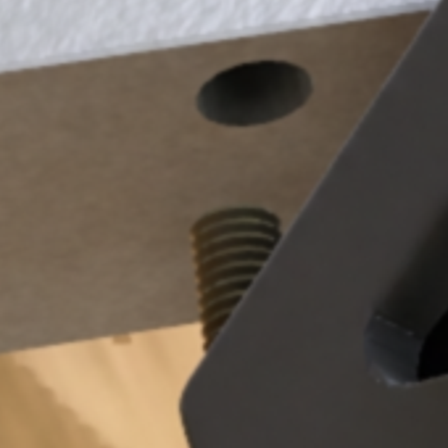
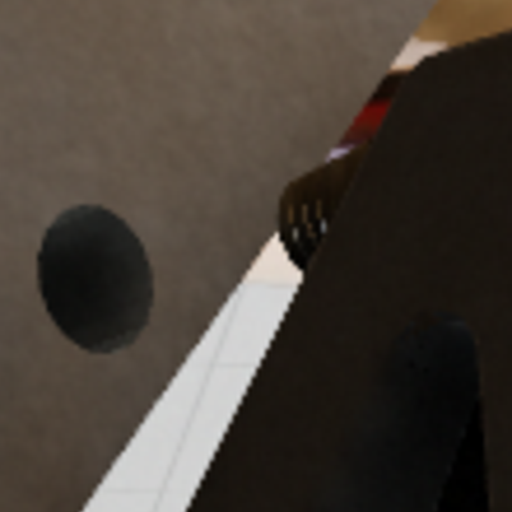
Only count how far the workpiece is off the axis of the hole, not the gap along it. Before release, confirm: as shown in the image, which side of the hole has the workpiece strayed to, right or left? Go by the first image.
Left
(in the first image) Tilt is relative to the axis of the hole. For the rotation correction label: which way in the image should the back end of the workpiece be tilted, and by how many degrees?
Right, 3°
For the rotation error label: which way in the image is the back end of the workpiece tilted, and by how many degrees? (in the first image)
Left, 3°
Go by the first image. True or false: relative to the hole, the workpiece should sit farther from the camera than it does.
True
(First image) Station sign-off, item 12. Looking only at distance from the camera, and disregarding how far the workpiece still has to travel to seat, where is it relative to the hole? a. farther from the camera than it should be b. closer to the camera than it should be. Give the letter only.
b
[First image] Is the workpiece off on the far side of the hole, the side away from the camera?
No
